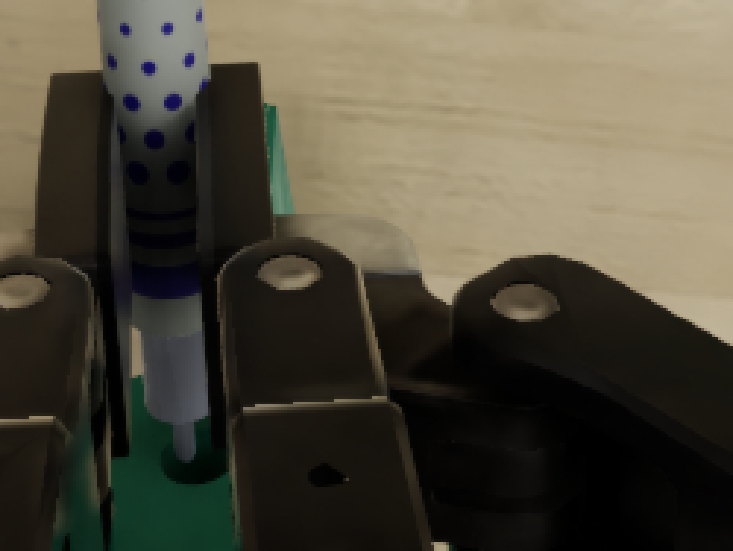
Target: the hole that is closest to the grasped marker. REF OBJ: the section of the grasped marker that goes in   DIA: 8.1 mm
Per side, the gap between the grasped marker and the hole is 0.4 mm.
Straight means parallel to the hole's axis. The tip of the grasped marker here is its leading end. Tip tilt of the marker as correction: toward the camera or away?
As correction, the tip should be tilted 3° away from the camera.
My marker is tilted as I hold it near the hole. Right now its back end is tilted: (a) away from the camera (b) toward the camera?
a
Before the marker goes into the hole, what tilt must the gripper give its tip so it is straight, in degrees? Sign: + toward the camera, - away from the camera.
-3°
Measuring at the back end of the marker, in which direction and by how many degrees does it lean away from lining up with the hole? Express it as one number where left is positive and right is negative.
-7°
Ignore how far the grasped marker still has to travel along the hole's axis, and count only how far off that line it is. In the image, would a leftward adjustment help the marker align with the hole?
No
